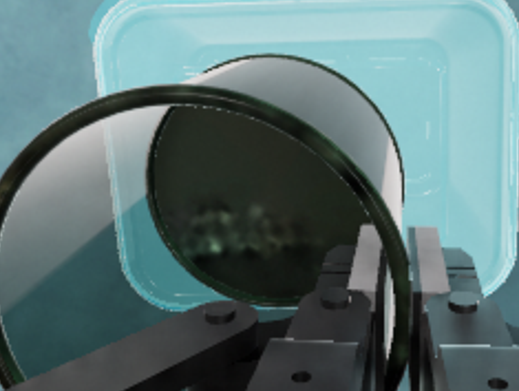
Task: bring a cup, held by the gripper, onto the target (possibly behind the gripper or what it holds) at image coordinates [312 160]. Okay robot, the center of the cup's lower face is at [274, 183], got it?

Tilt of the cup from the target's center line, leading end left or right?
right

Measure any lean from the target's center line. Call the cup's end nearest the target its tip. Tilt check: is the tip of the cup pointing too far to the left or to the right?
right

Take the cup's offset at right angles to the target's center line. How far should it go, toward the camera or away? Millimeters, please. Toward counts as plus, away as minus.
+8 mm

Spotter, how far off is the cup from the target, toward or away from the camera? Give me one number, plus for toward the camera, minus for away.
-8 mm

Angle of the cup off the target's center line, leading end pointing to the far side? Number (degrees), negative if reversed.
1.4

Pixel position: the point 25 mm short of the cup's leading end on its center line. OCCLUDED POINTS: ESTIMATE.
[259, 205]

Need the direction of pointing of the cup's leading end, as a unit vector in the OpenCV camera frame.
[0.06, -0.20, 0.98]

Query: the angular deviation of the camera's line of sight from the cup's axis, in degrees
18.9

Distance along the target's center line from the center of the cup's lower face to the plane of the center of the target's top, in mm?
Unclear from this far: probably 1 to 26 mm. A closer look would settle it.

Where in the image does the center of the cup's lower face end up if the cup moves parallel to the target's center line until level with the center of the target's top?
[279, 171]
